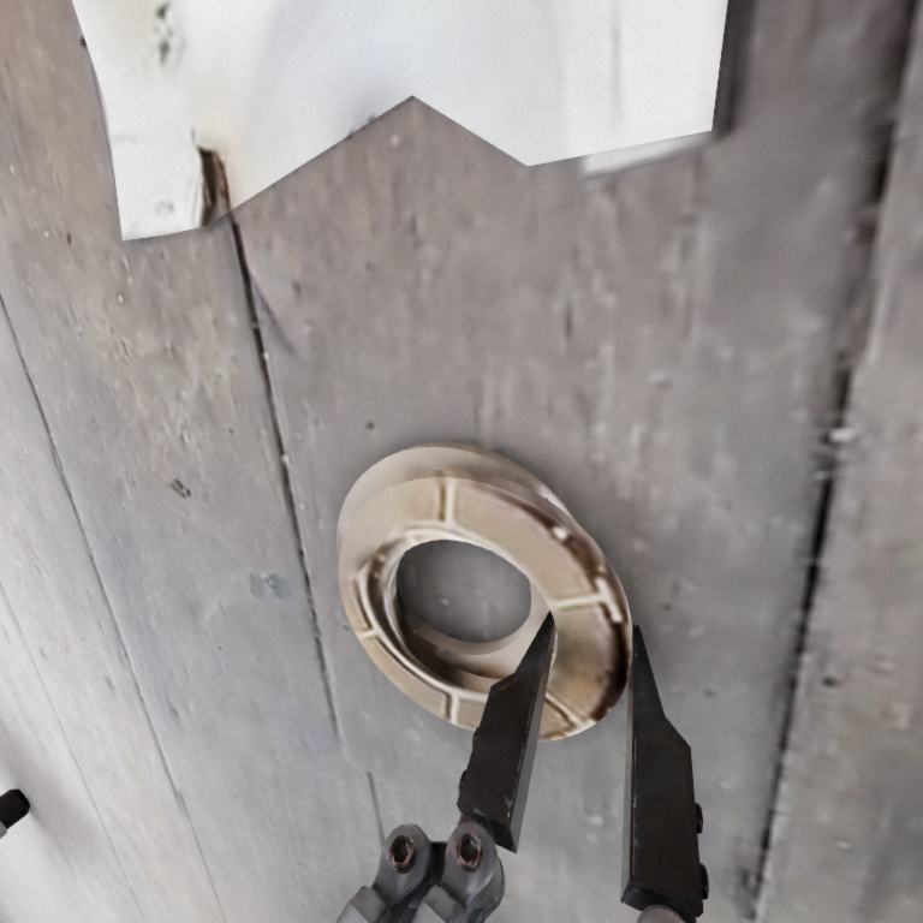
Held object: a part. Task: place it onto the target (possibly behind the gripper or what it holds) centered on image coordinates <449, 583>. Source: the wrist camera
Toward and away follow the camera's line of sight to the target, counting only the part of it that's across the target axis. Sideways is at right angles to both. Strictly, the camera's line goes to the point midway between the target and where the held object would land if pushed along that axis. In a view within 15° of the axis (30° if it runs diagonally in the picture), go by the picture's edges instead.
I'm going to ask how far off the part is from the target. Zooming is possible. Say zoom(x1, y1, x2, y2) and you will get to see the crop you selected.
zoom(210, 250, 780, 820)
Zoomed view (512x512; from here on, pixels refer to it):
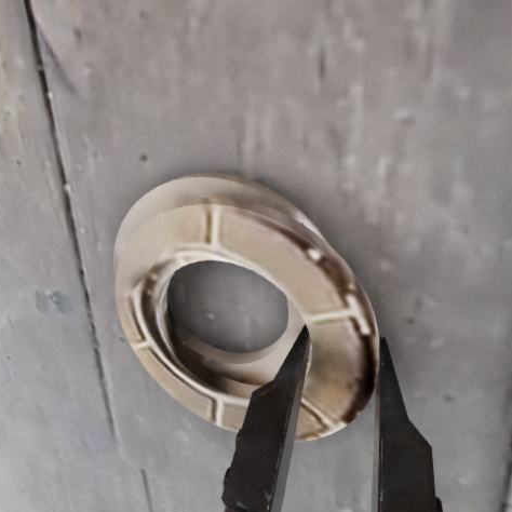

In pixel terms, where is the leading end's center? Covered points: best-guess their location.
[235, 321]

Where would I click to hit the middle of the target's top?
[214, 299]

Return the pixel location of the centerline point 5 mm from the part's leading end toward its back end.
[230, 330]

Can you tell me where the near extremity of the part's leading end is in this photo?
[305, 225]

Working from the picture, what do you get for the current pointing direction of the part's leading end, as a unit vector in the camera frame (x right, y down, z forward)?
[0.38, -0.32, 0.87]

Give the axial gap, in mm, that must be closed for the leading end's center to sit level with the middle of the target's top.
4.9 mm

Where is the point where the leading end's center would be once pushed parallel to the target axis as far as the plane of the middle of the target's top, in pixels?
[239, 314]

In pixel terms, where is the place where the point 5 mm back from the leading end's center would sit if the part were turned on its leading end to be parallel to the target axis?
[230, 329]

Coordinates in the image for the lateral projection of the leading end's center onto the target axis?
[209, 306]

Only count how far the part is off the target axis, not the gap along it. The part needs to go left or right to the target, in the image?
Left

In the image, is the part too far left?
No

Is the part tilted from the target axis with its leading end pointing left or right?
Left

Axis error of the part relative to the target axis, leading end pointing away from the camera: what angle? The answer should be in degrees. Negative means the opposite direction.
-2

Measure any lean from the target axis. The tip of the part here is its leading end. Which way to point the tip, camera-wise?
Away from the camera.

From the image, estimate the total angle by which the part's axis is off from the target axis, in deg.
3
